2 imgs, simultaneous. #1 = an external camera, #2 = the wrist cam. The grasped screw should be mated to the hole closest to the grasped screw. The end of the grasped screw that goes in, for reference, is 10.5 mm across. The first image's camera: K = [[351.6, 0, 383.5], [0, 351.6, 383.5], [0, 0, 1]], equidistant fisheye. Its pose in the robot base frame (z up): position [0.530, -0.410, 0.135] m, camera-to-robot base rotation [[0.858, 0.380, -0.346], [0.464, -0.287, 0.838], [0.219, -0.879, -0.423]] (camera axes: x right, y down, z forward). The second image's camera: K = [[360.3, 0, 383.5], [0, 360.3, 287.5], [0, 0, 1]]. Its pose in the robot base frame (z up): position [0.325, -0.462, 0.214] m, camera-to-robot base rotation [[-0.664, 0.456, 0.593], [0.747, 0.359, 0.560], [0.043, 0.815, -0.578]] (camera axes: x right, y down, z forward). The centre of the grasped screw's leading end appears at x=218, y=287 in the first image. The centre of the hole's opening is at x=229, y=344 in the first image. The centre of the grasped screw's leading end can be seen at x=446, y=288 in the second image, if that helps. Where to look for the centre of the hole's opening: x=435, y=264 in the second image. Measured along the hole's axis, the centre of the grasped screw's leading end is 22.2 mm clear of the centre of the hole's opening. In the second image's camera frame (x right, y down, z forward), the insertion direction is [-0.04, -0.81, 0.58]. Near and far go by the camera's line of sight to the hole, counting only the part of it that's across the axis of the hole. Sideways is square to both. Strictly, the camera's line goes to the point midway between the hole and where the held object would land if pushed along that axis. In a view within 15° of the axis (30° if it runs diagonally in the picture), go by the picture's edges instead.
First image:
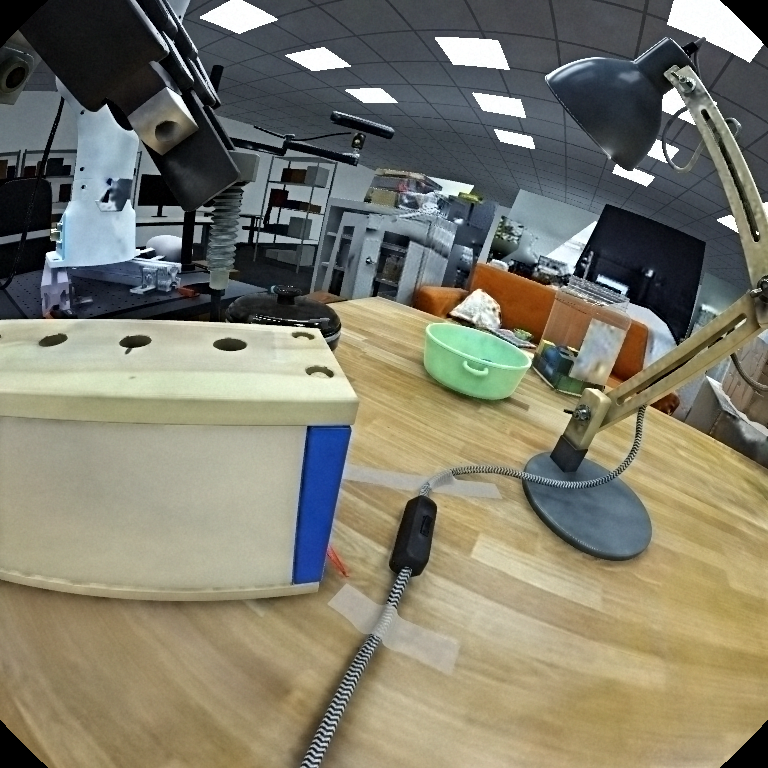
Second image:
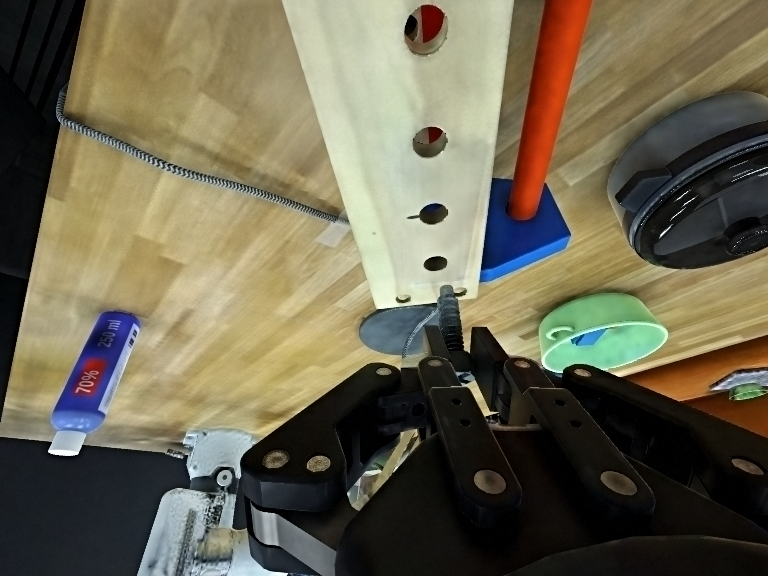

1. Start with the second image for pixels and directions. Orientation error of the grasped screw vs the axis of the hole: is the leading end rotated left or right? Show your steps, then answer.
Leading end at x=446, y=288
30 mm back along its center line: x=451, y=337
If it were straight, that would be at x=454, y=337
The difference has a component of 3.2 px left
At about 2.05 px/mm, that's 3.2 / 2.05 = 1.6 mm
Its back end leans asin(1.6 / 30) = 3° that way, so its leading end points right
Answer: Right
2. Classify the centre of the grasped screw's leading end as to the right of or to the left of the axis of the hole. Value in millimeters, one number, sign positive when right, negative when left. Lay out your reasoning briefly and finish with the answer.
Leading end at x=446, y=288, hole at x=435, y=264
Gap along the axis ≈ 22.2 mm
Pushed straight in, it lands at x=440, y=256
Its miss has a component of 6.2 px right
Scale that way ≈ 1.73 px/mm
Offset = 6.2 / 1.73 = 3.6 mm
Answer: +3.6
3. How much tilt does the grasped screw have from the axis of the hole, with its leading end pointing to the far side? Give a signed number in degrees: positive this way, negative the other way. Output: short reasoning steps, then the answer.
Leading end at x=446, y=288
30 mm back along its center line: x=451, y=337
If it were straight, that would be at x=454, y=337
The difference has a component of 0.5 px to the near side
At about 0.91 px/mm, that's 0.5 / 0.91 = 0.5 mm
Its back end leans asin(0.5 / 30) = 1° that way, so its leading end points to the far side
Answer: +1
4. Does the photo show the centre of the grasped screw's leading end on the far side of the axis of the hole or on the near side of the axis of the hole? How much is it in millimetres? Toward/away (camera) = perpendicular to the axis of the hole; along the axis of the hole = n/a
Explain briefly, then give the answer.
The second image: leading end at x=446, y=288, hole at x=435, y=264
The first image: leading end at x=218, y=287, hole at x=229, y=344
Let g be the gap along the axis, d the offset away from the second image's camera, and s the offset to the right in the second image
s ≈ 3.6 mm
In the second image it looks 13.8 mm out along the axis: 0.79 g + 0.62 d - 0.01 s = 13.8
In the first image it looks -6.1 mm across the axis (right is positive): 1.0 d - 0.07 s = -6.1
Solving: g = 22.1 mm, d = -5.8 mm
Answer: 5.8 mm to the near side
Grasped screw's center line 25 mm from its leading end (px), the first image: x=224, y=223
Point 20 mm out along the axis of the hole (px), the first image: x=233, y=295
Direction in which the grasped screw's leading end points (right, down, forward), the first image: [-0.22, 0.85, 0.47]
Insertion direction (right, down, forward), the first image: [-0.22, 0.88, 0.42]
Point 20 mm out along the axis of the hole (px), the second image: x=440, y=291
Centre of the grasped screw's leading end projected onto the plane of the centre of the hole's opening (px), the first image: x=215, y=340
